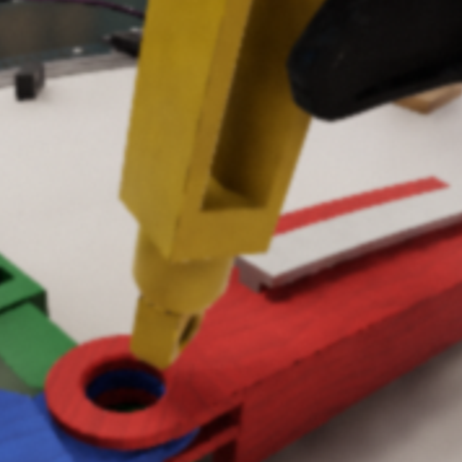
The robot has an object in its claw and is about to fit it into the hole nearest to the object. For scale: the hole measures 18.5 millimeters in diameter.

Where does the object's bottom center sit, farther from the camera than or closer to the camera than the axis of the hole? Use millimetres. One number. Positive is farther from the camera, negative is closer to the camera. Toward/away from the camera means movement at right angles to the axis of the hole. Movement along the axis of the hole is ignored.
-1
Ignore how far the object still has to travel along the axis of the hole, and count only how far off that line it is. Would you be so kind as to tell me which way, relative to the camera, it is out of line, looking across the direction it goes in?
Toward the camera
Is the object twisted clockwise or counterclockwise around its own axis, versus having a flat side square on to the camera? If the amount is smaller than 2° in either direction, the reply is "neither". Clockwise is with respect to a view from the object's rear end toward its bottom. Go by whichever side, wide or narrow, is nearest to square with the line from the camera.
clockwise
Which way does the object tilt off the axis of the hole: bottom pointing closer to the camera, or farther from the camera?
farther
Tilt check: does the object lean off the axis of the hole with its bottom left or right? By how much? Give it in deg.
left, 7°
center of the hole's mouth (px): (124, 381)
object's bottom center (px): (163, 349)
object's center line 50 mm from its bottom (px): (212, 131)
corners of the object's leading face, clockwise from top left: (162, 325), (193, 339), (164, 374), (131, 359)
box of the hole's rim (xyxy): [81, 354, 168, 411]
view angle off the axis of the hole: 49°
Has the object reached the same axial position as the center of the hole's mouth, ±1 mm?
no
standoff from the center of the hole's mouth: 10 mm
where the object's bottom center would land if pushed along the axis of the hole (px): (162, 385)
